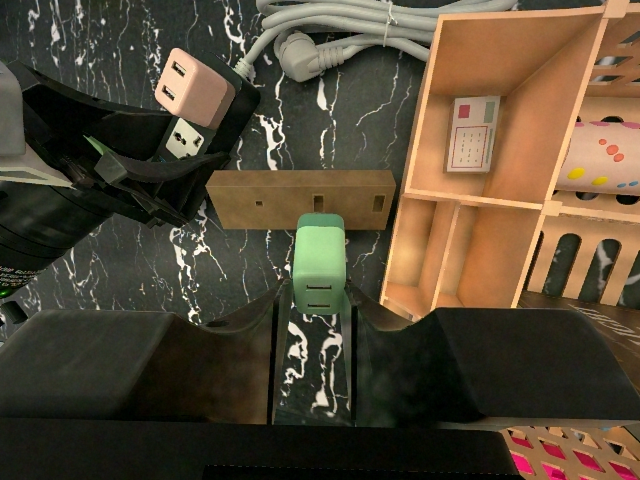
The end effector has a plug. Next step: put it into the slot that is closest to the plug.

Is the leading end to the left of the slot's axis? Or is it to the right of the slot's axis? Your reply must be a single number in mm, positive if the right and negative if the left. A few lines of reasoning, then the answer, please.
Leading end at (321,220), slot at (318,203)
Gap along the axis ≈ 18.2 mm
Pushed straight in, it lands at (321,203)
Its miss has a component of 2.9 px to the right
Scale that way ≈ 1.34 px/mm
Offset = 2.9 / 1.34 = 2.2 mm
Answer: 2.2

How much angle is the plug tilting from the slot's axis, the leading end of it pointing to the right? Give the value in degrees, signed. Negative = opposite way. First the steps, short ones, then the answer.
Leading end at (321,220)
50 mm back along its center line: (319,280)
If it were straight, that would be at (319,281)
The difference has a component of 0.5 px to the left
At about 1.83 px/mm, that's 0.5 / 1.83 = 0.3 mm
Its tail end leans asin(0.3 / 50) = 0° that way
Answer: 0

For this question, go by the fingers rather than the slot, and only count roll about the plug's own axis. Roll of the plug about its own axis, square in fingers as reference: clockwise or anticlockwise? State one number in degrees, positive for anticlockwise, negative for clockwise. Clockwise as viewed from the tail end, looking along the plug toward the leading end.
-2

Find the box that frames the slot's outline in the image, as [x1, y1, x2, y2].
[313, 195, 323, 211]

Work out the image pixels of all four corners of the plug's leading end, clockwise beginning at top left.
(316,211), (325,212), (325,227), (316,227)

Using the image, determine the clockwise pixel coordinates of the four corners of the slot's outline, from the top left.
(313,195), (323,195), (323,211), (314,211)

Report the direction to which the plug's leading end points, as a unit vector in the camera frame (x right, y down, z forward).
[0.02, -0.71, 0.70]

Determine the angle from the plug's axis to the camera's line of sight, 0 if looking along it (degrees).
41°
